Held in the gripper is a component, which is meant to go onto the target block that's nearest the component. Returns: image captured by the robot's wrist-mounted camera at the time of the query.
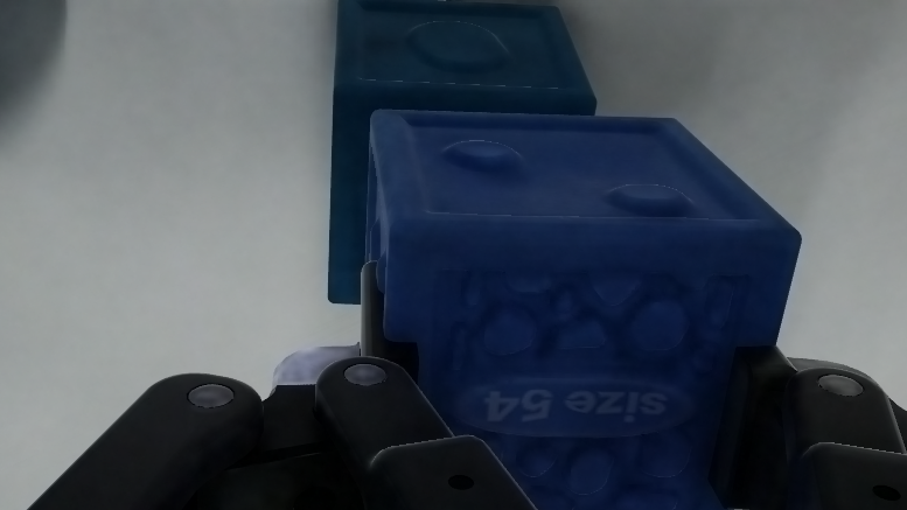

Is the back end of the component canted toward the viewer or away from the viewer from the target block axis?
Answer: Toward

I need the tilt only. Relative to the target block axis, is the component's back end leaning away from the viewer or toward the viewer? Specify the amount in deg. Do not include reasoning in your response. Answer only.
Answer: 8° toward

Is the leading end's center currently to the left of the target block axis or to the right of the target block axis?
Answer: Right

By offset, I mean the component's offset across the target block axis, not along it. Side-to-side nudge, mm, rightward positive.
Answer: -9 mm

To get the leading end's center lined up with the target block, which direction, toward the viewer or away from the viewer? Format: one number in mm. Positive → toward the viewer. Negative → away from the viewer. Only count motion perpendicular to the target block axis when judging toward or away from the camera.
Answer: -10

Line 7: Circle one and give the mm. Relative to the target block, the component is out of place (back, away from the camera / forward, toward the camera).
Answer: Forward, toward the camera, 10 mm
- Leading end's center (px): (509, 253)
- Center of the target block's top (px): (454, 210)
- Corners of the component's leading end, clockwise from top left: (370, 106), (678, 115), (630, 380), (360, 376)
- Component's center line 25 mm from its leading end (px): (533, 315)
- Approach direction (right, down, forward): [-0.02, -0.61, 0.80]
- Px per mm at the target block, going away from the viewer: 4.0

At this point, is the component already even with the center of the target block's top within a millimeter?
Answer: No
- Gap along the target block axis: 36 mm
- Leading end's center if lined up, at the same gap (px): (469, 305)
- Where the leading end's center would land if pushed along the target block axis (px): (489, 162)
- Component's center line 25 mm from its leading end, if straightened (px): (528, 335)
